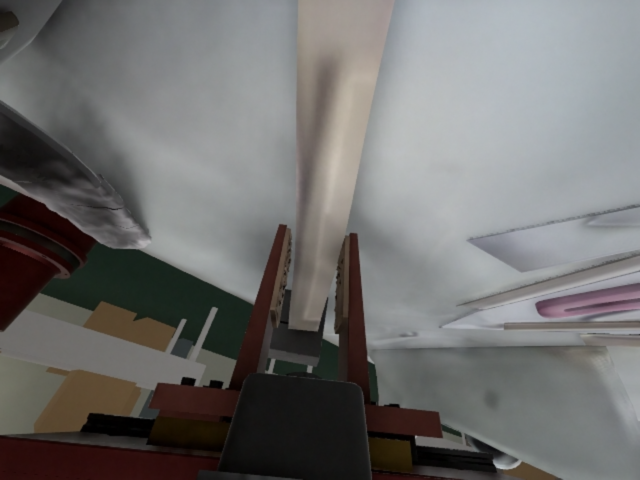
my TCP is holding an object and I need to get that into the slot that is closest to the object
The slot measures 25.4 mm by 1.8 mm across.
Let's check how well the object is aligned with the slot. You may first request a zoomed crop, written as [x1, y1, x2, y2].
[270, 260, 370, 360]
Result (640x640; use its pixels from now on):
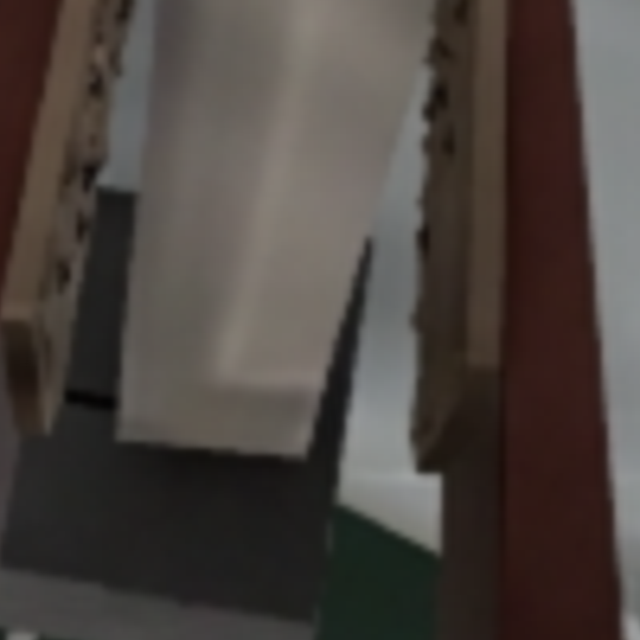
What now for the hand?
Roll the object 4° clockwise, as seen from its back end. Move the object 7.8 mm to the left and 4.3 mm away from the viewer. Then slide it straight in.
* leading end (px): (212,445)
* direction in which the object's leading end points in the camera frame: [-0.10, 0.62, 0.77]
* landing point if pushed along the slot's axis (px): (212,446)
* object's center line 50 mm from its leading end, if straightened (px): (226,296)
